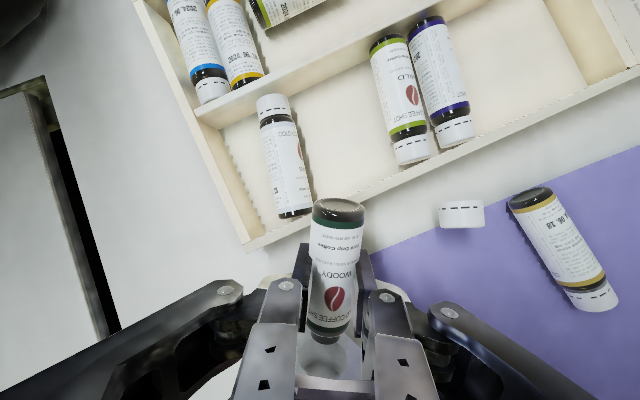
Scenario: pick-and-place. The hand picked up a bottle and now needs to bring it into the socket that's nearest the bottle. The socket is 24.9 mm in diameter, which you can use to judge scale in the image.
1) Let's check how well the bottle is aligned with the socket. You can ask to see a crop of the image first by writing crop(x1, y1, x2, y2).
crop(170, 110, 460, 400)
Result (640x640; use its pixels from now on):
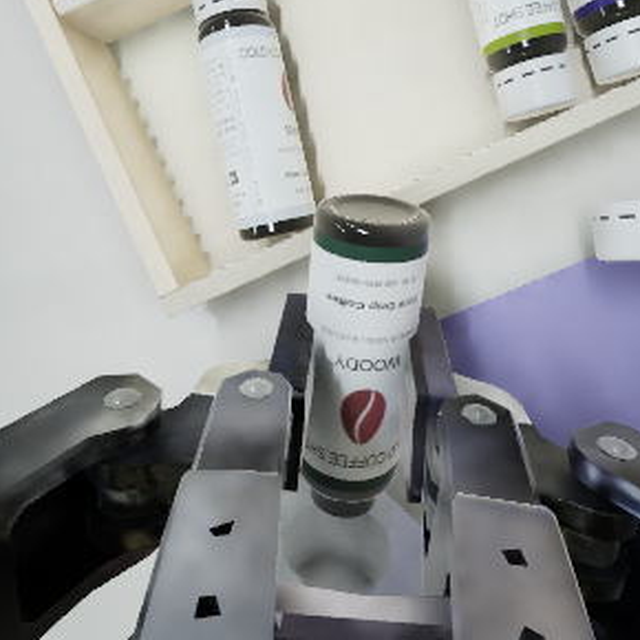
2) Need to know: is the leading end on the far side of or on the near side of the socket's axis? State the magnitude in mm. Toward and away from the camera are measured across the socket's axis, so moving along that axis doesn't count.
6.4 mm to the far side
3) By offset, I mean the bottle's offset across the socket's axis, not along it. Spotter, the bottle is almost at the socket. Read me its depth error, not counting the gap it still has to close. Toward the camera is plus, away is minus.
-6.4 mm
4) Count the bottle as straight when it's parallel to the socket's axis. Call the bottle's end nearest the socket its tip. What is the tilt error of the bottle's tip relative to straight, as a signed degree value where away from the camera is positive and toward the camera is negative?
+2.0°
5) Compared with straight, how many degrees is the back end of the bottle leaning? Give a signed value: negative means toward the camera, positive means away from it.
-2.0°
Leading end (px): (343, 489)
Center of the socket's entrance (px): (336, 543)
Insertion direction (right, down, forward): [-0.09, 0.96, 0.25]
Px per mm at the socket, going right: 4.4
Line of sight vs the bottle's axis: 46.5 degrees
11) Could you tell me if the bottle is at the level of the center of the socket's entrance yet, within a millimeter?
No
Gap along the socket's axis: 9.1 mm
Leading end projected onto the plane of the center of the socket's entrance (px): (339, 521)
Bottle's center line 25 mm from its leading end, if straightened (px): (353, 397)
